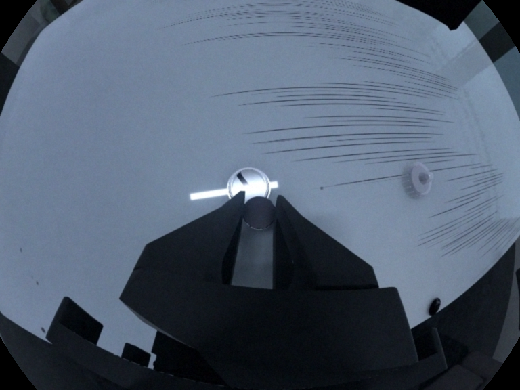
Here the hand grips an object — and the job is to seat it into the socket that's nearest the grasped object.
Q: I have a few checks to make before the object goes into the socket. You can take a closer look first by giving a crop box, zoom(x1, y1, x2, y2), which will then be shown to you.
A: zoom(210, 160, 340, 290)
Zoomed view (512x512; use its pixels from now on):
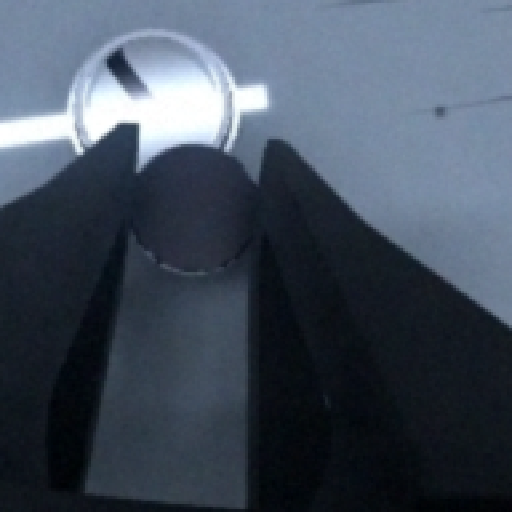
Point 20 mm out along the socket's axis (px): (149, 80)
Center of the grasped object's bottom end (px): (193, 210)
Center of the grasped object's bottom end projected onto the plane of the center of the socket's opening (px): (192, 212)
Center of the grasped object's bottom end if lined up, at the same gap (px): (151, 97)
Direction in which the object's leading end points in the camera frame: [-0.06, 0.29, 0.96]
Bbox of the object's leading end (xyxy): [128, 148, 257, 274]
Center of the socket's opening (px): (152, 104)
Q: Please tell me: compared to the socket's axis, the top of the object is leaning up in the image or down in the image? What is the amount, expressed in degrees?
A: Hard to tell from this view: probably between 21 degrees up and 10 degrees down. A closer look or another angle would help.
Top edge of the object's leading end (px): (193, 148)
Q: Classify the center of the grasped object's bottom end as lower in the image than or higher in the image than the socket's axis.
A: Lower
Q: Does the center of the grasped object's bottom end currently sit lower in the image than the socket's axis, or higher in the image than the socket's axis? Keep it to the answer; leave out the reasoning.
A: Lower
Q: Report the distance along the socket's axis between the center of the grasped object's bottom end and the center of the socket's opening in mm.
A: Unclear from nearly end-on: about 1 to 15 mm. A look from the side would help.
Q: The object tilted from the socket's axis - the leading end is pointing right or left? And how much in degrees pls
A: Unclear from this view: probably between 22 degrees left and 9 degrees right. I'd look again from closer, or from another side.
